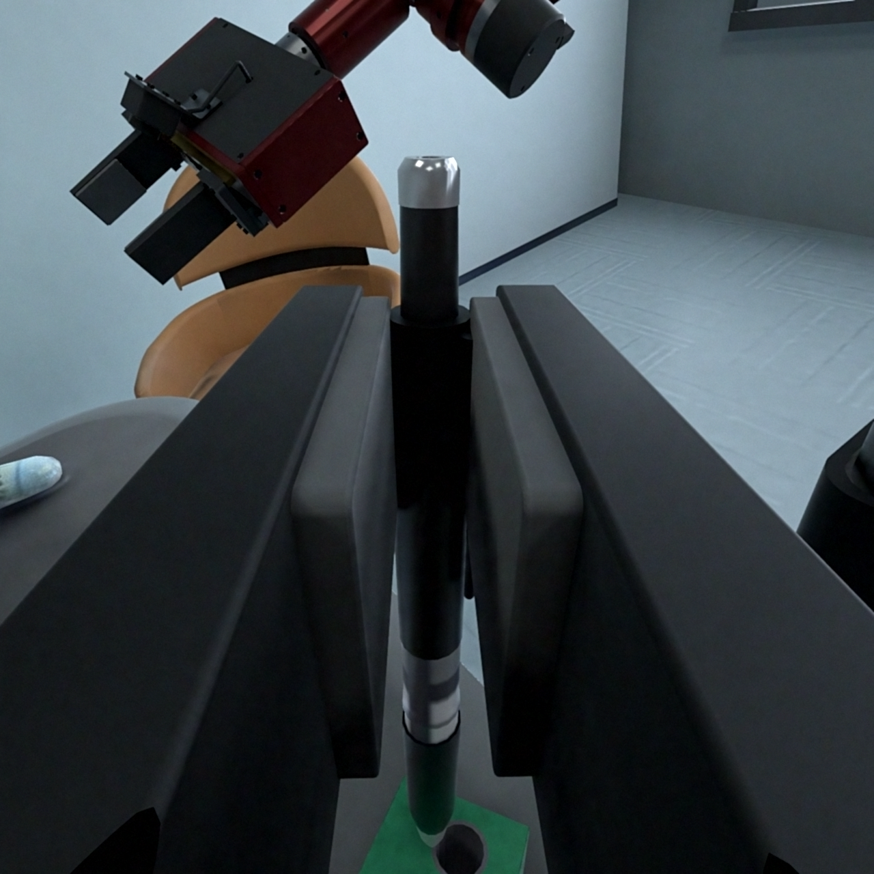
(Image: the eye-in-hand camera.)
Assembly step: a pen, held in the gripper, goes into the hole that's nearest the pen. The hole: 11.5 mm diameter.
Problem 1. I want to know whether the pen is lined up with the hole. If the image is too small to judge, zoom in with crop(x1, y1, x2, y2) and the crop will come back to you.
crop(300, 644, 530, 874)
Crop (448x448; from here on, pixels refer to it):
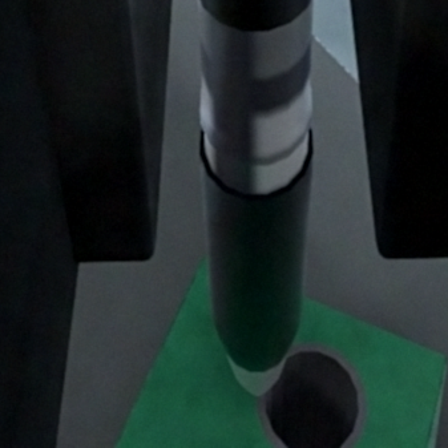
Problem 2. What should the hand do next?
Tilt the pen's back end 8 deg away from the camera, pivoting on its leading end. Move the pen 7 mm right and 1 mm away from the camera. Then guide it straight in.
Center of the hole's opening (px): (311, 401)
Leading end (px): (257, 384)
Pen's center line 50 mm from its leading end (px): (256, 154)
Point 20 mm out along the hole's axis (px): (317, 298)
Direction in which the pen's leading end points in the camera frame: [0.00, 0.85, 0.53]
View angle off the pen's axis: 21 deg
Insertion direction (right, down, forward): [-0.02, 0.91, 0.40]
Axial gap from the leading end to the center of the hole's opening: 4 mm
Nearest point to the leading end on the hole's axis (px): (313, 380)
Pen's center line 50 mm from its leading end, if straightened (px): (264, 89)
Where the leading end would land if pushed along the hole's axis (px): (257, 405)
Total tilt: 8 deg
